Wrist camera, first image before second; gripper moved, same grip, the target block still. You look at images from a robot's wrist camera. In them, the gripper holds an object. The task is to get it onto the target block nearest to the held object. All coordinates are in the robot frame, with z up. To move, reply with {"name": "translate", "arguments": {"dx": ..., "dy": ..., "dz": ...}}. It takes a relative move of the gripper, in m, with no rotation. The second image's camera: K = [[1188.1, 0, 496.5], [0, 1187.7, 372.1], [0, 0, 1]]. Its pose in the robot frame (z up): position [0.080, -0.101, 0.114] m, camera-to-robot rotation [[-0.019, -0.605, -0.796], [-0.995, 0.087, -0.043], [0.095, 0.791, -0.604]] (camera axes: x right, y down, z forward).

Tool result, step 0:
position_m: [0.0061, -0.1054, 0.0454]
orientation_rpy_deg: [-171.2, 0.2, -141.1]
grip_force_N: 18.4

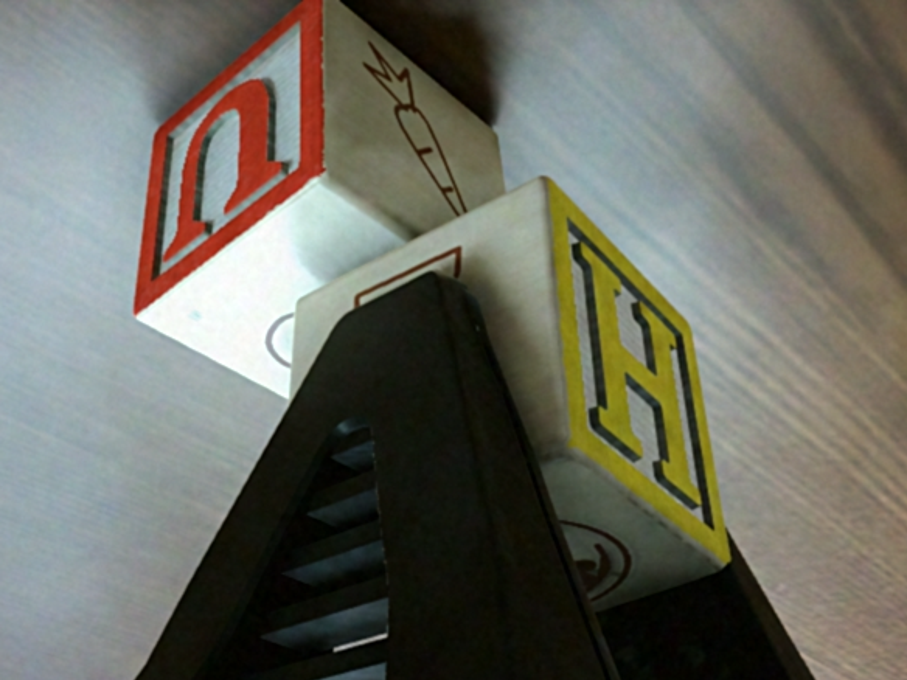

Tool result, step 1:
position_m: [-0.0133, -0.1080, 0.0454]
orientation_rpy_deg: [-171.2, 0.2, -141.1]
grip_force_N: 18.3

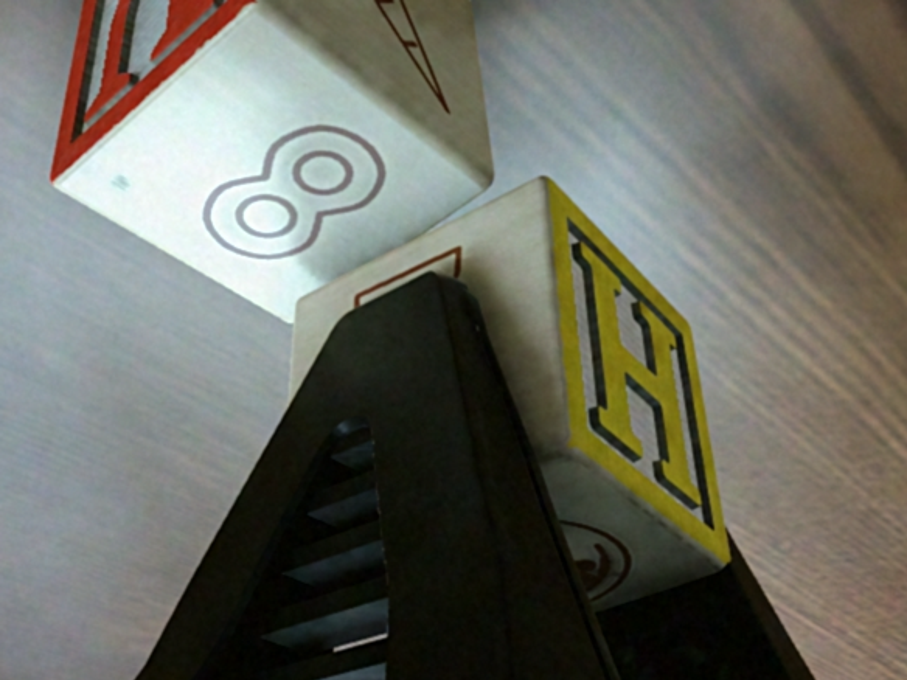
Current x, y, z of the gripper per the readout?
[-0.0133, -0.1080, 0.0454]
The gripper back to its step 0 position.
{"name": "translate", "arguments": {"dx": 0.0194, "dy": 0.0026, "dz": 0.0000}}
